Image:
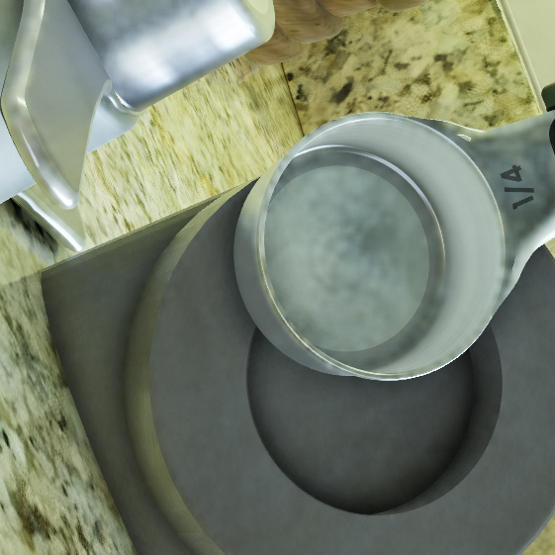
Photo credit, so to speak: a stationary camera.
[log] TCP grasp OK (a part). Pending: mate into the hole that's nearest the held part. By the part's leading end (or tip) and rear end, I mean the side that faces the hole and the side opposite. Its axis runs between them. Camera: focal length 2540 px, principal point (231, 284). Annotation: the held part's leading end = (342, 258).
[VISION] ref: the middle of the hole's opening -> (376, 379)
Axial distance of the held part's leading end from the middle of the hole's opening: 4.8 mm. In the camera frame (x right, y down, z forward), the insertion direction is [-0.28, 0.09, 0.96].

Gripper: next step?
Tilt the part's rear end 3 degrees toward the viewer, pivoting on its leading end. Shift the part 28.9 mm toward the bottom of the picture and 2.6 mm away from the viewer. Then guide it straight in.
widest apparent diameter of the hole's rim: 271 px
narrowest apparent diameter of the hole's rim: 254 px
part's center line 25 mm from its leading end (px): (384, 245)
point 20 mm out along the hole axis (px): (405, 374)
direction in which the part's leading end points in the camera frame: [-0.33, 0.11, 0.94]
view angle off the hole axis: 20 degrees
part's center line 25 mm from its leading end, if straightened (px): (378, 246)
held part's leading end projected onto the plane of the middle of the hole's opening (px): (335, 260)
